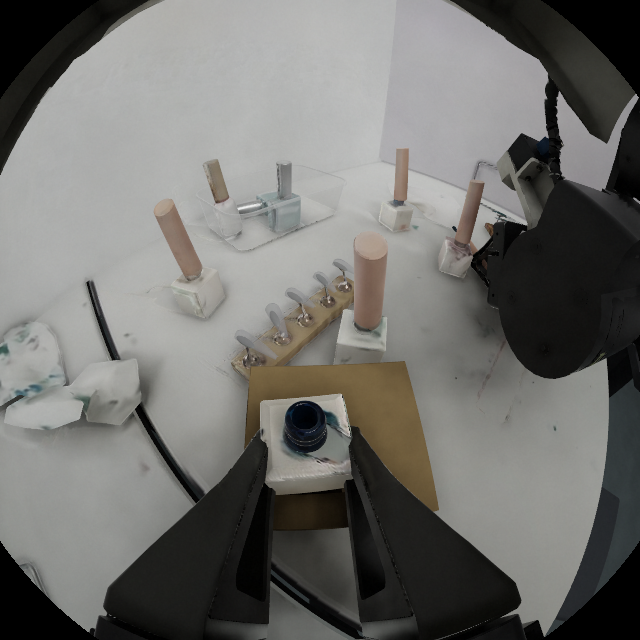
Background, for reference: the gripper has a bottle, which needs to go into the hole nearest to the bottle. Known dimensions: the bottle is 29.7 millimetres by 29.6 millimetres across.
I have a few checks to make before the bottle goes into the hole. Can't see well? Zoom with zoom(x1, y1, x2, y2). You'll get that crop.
zoom(230, 410, 380, 560)
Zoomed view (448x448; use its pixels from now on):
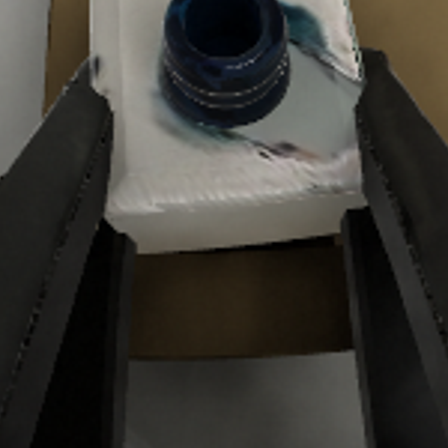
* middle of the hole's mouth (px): (235, 145)
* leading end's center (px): (231, 145)
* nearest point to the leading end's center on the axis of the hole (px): (235, 143)
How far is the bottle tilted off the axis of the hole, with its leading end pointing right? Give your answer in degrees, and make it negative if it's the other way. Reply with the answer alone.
1
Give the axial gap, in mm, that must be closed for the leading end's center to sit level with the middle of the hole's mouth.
Can't tell exactly when looking along the axis: probably 0 to 6 mm. A side view would help.
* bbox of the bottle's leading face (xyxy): [119, 39, 357, 255]
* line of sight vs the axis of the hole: 12°
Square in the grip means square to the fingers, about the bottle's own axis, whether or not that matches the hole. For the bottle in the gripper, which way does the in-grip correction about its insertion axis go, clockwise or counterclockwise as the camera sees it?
clockwise
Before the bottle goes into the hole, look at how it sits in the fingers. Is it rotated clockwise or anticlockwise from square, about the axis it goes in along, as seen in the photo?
It's rotated anticlockwise from square.
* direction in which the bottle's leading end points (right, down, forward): [-0.02, 0.73, 0.69]
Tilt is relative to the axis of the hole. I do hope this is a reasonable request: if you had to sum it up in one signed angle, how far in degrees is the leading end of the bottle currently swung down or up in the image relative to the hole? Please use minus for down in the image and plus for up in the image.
-5°
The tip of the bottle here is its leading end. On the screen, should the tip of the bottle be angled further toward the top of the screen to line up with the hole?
Yes
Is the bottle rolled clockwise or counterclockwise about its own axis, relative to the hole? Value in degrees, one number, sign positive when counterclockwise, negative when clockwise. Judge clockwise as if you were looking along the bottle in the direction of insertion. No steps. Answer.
4
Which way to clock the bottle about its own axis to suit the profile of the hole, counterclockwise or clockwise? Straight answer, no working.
clockwise
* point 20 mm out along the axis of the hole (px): (235, 110)
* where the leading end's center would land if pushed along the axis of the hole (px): (231, 147)
